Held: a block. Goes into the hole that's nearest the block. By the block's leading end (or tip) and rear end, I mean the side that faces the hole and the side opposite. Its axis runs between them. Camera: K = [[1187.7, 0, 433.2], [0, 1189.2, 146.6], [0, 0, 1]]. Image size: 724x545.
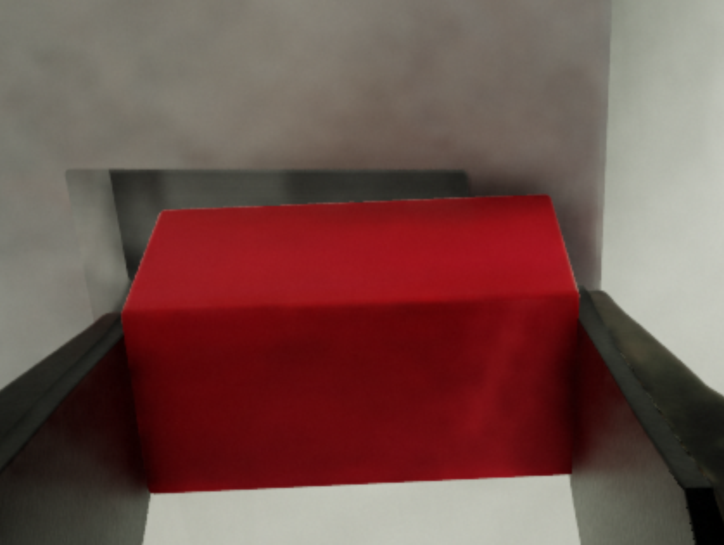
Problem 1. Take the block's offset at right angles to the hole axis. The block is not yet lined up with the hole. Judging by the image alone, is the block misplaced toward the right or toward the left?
Toward the right
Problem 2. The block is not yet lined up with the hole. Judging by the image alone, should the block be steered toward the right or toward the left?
Toward the left
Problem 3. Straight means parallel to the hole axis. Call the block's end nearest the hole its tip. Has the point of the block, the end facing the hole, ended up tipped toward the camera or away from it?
Away from it
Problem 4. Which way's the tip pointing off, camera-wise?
Away from the camera.
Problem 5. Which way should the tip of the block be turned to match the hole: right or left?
Right
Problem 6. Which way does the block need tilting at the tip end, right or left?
Right
